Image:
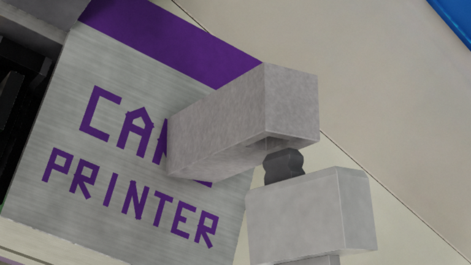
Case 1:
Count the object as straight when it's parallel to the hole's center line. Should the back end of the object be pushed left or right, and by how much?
Left, 4°
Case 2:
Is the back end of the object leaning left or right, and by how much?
Right, 4°
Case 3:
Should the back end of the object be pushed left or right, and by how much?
Left, 4°
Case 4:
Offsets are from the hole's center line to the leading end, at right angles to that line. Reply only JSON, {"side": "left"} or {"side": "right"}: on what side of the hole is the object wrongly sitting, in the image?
{"side": "right"}
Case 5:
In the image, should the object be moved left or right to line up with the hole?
Left
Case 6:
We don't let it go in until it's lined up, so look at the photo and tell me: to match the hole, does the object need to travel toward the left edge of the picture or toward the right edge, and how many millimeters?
Toward the left edge, 5.4 mm
